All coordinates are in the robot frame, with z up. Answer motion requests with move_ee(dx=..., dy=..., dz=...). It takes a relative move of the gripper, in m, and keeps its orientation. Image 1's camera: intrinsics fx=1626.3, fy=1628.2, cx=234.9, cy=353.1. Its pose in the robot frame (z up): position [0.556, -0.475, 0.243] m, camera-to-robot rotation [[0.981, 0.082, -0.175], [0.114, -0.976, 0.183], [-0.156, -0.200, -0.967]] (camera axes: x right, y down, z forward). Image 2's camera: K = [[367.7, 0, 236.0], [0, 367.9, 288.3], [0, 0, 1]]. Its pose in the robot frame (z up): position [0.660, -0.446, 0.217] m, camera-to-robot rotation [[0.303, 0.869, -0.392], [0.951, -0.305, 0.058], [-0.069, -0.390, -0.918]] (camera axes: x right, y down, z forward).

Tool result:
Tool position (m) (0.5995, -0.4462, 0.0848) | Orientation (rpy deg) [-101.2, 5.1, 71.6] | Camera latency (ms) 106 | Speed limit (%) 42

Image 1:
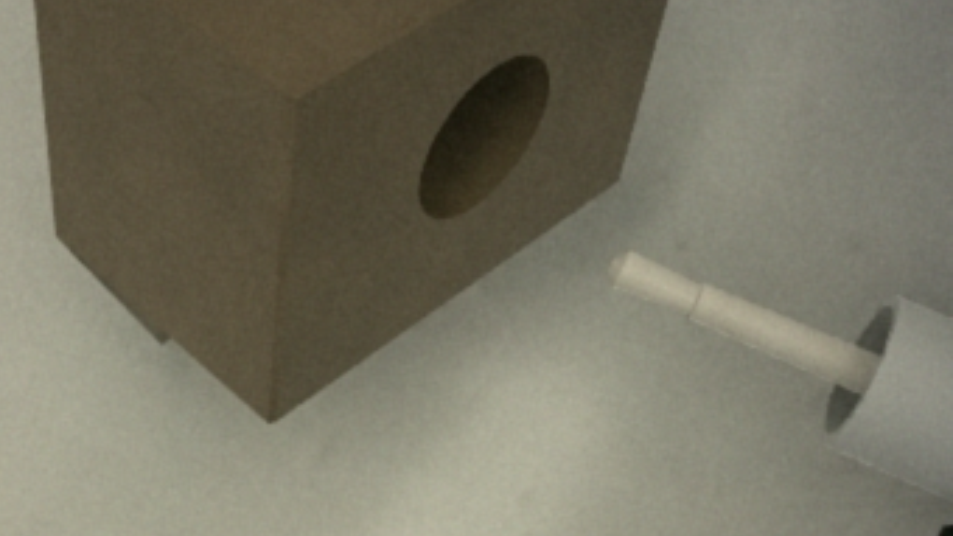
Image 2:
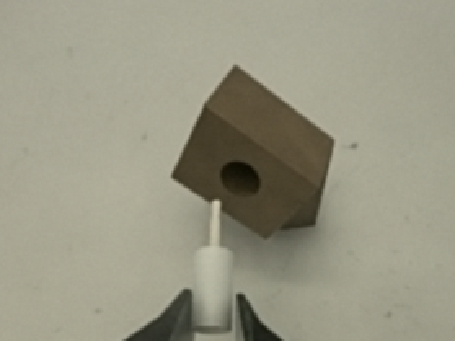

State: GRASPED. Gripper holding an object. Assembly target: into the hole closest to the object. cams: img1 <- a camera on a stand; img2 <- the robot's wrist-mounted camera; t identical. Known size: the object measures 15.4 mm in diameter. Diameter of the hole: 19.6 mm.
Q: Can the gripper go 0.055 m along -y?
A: move_ee(dx=0.0000, dy=-0.0550, dz=0.0000)
